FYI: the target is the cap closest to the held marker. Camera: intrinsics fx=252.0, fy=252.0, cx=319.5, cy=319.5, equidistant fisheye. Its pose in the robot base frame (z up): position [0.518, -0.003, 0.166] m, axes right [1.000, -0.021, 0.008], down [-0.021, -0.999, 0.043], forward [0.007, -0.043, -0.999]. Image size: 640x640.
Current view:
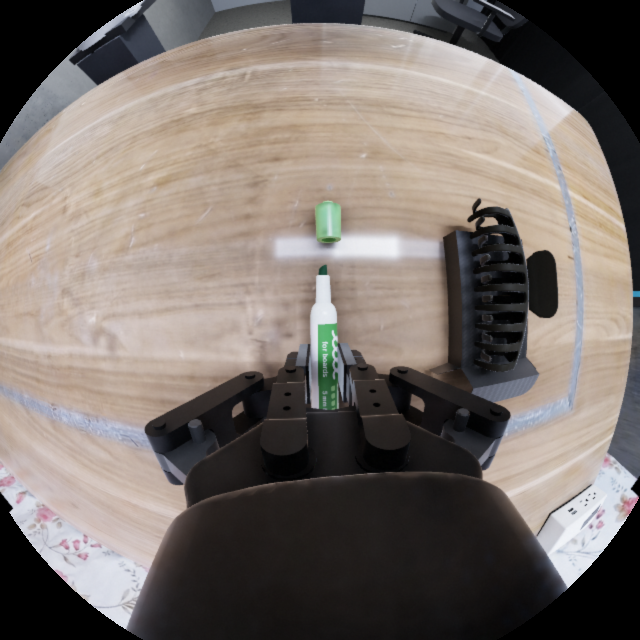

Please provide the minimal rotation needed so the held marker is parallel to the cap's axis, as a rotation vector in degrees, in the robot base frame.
[-3, 0, 0]
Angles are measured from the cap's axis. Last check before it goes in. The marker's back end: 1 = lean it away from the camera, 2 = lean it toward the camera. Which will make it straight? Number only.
2
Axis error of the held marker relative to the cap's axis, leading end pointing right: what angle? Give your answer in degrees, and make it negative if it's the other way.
0.2
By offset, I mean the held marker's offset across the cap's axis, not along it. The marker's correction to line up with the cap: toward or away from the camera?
Away
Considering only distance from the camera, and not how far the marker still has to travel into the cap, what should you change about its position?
Move it farther from the camera
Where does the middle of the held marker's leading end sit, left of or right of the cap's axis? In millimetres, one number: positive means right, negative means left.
-3.4
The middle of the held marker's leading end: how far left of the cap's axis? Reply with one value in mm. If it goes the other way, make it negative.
3.4
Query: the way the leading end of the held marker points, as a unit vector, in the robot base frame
[0.00, 1.00, 0.05]
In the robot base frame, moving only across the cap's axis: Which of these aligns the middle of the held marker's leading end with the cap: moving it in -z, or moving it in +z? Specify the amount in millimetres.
Can't tell exactly from this view: probably between 16.0 mm -z and 5.0 mm -z. I'd look again from closer, or from another side.
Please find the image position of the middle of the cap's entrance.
[328, 239]
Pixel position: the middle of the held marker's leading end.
[324, 264]
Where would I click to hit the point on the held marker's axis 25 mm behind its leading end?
[324, 305]
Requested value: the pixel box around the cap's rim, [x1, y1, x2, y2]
[321, 237, 336, 241]
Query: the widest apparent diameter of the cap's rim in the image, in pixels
15
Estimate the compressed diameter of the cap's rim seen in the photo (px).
4
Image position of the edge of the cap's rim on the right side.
[336, 239]
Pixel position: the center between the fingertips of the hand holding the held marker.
[324, 362]
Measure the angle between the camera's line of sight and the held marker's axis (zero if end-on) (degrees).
83.0
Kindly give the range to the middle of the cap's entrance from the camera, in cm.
16.4 cm
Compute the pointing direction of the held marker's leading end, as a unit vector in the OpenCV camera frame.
[-0.02, -1.00, -0.10]
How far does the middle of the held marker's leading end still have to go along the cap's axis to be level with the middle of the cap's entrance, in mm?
17.4 mm
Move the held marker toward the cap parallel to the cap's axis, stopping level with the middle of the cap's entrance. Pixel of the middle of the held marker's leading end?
[323, 236]
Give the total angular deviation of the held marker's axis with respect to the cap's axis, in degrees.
3.4
